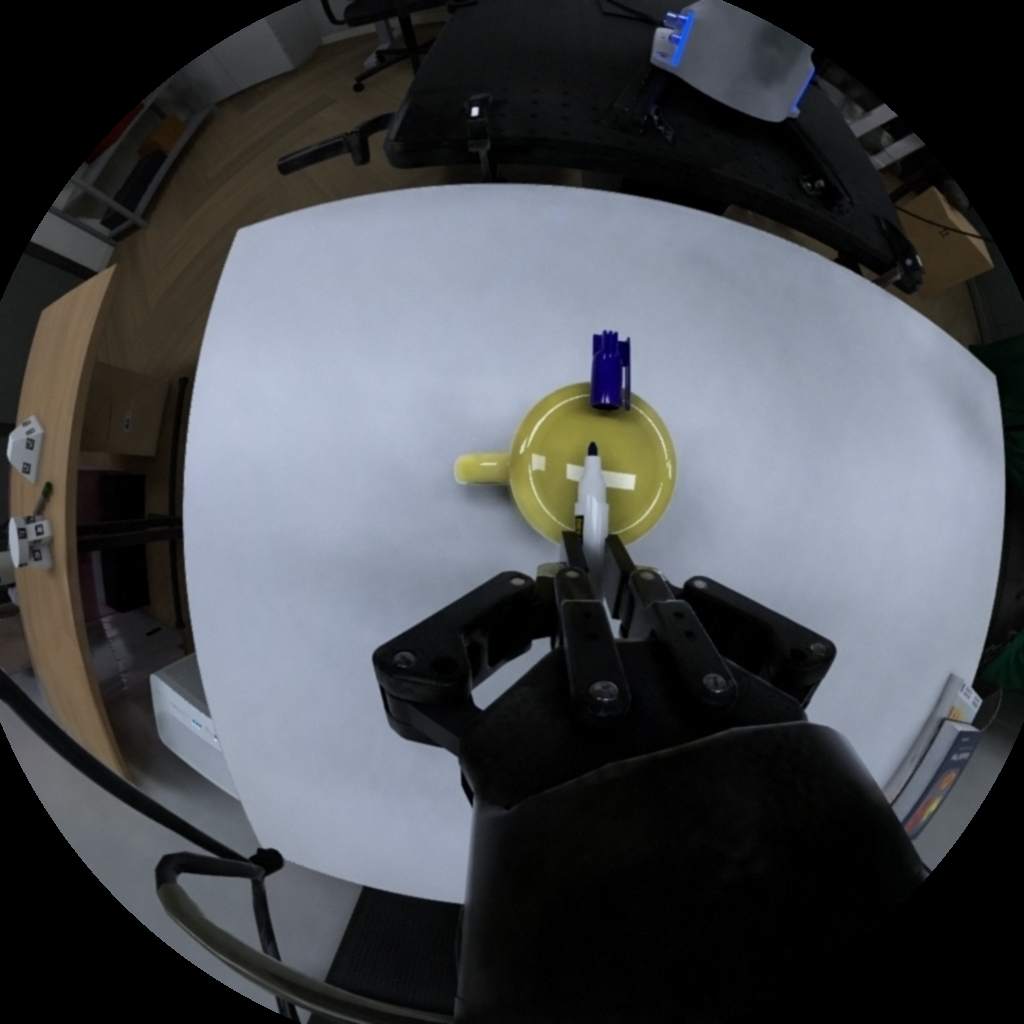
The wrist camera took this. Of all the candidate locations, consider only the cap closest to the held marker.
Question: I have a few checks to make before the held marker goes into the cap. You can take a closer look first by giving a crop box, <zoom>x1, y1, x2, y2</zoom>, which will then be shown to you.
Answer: <zoom>520, 360, 650, 490</zoom>
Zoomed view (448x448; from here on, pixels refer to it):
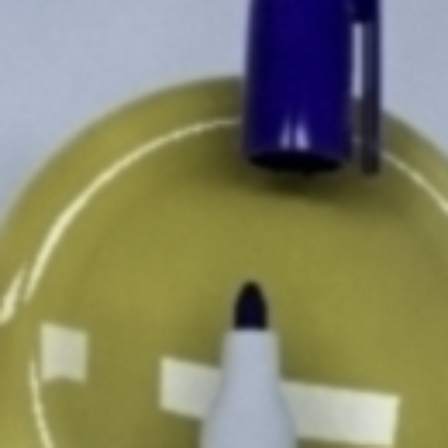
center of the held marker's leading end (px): (250, 280)
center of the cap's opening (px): (294, 162)
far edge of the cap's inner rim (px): (293, 173)
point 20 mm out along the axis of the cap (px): (287, 304)
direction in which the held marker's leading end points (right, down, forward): [0.04, -1.00, 0.06]
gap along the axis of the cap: 18.1 mm
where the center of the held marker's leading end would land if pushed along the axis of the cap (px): (258, 148)

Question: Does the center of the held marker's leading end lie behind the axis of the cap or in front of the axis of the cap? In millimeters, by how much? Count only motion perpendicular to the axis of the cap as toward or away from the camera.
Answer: 6.8 mm in front

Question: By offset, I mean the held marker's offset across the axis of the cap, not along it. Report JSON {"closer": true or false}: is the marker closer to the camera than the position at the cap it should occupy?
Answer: {"closer": true}

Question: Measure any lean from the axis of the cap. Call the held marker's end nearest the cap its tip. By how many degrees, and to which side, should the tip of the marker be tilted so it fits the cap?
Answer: 3° to the right

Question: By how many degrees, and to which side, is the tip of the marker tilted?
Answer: 3° to the left
